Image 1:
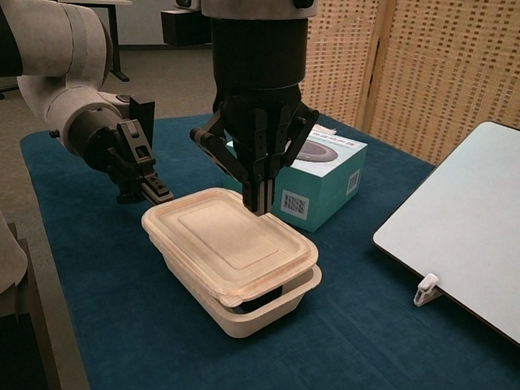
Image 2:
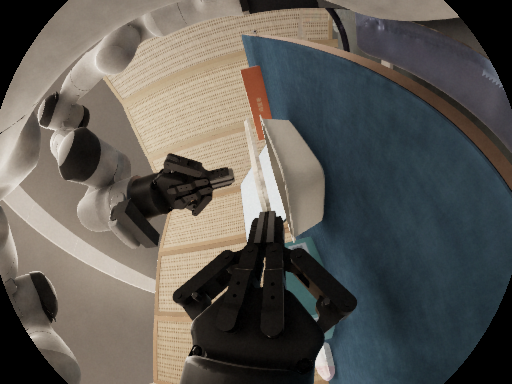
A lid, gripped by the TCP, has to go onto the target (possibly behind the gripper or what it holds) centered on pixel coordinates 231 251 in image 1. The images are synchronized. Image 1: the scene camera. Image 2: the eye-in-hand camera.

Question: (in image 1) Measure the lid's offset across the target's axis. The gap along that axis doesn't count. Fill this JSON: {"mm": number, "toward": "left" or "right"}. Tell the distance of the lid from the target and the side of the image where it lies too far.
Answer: {"mm": 7, "toward": "left"}

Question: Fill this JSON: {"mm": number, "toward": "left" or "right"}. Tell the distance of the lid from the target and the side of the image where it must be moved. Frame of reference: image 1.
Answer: {"mm": 7, "toward": "right"}

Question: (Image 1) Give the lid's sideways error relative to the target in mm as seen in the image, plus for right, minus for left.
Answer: -7 mm

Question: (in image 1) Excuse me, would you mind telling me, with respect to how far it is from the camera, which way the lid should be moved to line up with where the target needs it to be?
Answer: Nearer the camera

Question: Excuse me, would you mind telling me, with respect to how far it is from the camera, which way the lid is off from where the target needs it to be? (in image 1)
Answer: Too far from the camera

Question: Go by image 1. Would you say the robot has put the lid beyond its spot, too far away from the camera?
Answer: Yes
